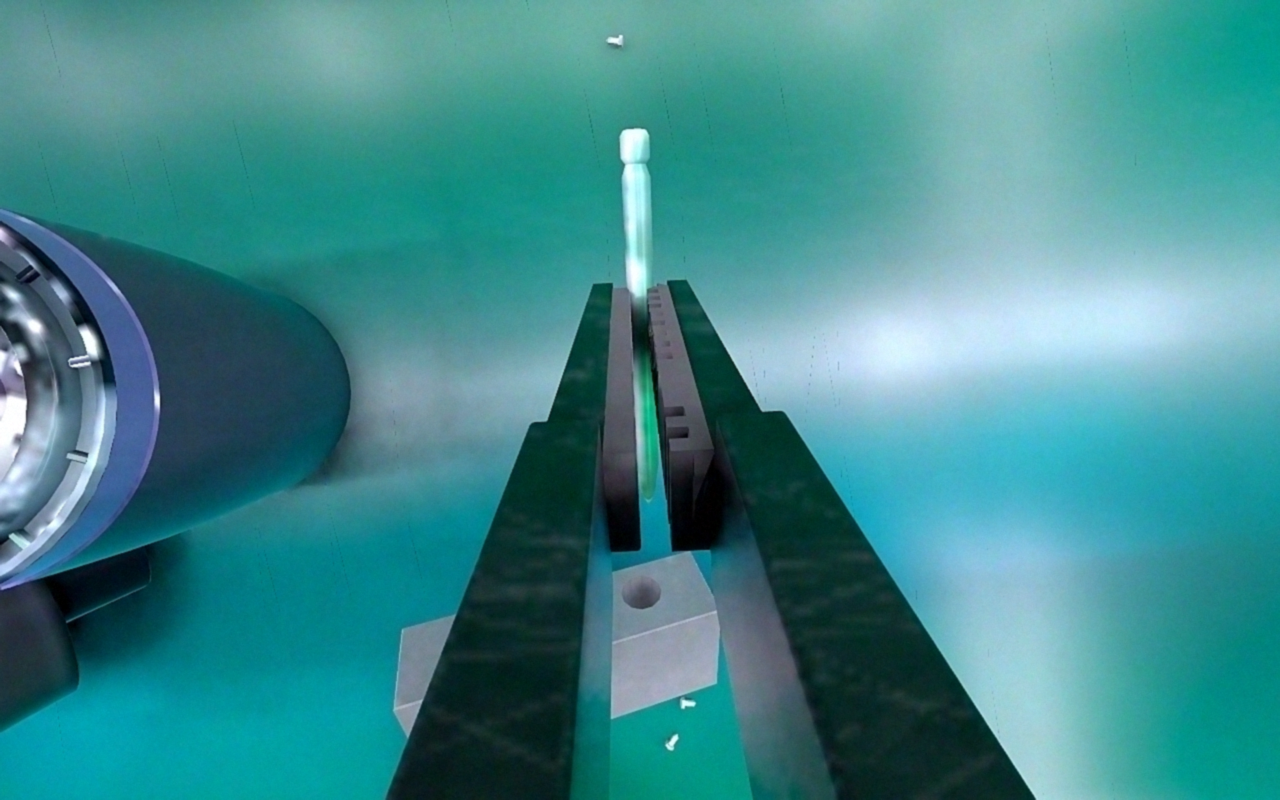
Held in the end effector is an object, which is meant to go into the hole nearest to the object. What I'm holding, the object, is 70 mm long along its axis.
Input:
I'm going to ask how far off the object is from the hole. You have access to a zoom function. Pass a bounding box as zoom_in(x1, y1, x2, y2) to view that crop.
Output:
zoom_in(510, 350, 800, 640)
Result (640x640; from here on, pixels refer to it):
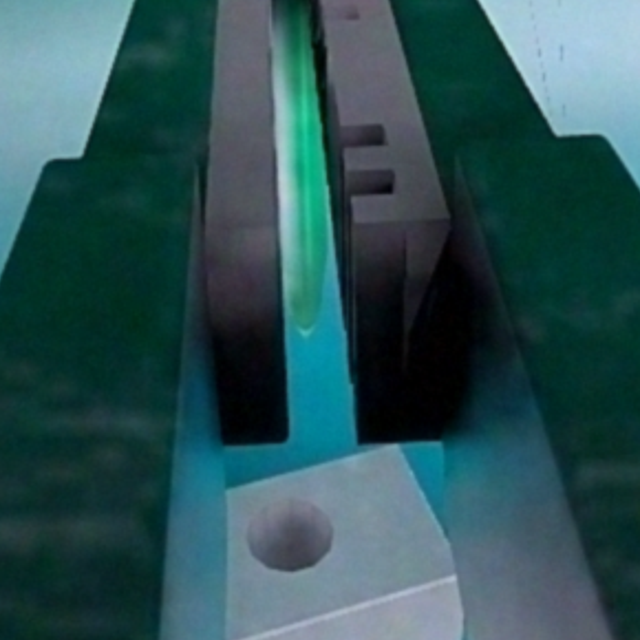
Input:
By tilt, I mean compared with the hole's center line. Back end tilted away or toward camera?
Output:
away
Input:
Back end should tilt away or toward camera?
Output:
toward
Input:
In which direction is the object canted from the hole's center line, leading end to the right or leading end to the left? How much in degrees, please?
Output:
0 deg
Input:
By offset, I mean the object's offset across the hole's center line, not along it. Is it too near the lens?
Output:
Yes
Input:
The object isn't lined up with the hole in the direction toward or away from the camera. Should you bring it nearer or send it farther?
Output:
Farther
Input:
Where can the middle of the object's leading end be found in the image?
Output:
(306, 341)
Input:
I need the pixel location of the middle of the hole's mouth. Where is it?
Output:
(290, 534)
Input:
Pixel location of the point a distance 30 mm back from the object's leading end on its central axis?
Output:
(294, 38)
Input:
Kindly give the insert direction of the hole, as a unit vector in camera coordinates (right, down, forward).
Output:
[0.04, 0.86, 0.52]
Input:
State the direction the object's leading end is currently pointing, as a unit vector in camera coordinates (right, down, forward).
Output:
[0.04, 0.94, 0.35]
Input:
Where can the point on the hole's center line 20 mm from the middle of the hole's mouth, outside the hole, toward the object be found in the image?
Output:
(281, 400)
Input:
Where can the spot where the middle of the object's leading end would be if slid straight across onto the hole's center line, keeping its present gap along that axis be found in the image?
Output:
(277, 337)
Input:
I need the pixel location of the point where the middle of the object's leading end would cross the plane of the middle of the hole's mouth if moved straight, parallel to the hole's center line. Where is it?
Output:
(315, 538)
